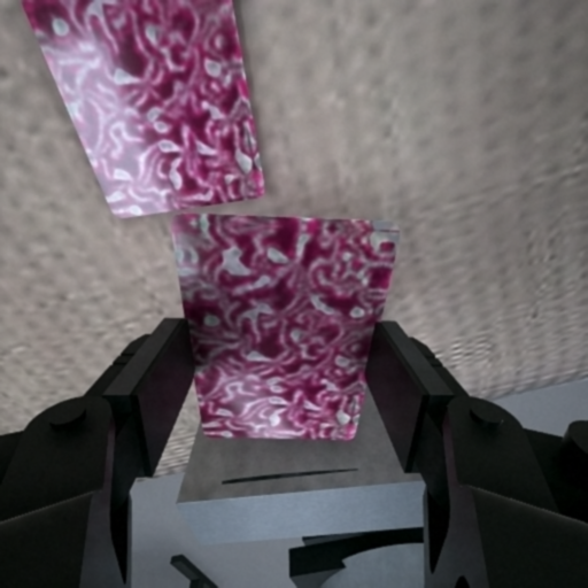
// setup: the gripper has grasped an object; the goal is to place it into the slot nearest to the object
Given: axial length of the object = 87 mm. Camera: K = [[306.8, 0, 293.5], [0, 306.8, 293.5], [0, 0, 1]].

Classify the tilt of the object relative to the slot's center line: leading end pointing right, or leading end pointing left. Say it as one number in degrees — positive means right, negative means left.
-10

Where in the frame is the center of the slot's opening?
(289, 475)

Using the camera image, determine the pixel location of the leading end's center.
(279, 438)

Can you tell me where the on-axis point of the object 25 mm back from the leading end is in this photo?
(281, 393)

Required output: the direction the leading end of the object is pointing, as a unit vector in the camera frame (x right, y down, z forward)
[-0.05, 0.87, 0.50]

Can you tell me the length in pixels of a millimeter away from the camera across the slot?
2.3

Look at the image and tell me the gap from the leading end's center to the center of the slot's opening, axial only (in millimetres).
24.9 mm

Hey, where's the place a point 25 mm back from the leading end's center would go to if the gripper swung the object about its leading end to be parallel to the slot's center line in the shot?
(268, 394)

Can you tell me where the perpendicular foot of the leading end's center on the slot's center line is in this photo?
(279, 439)

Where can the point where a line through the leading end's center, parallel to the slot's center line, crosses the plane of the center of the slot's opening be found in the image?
(289, 474)
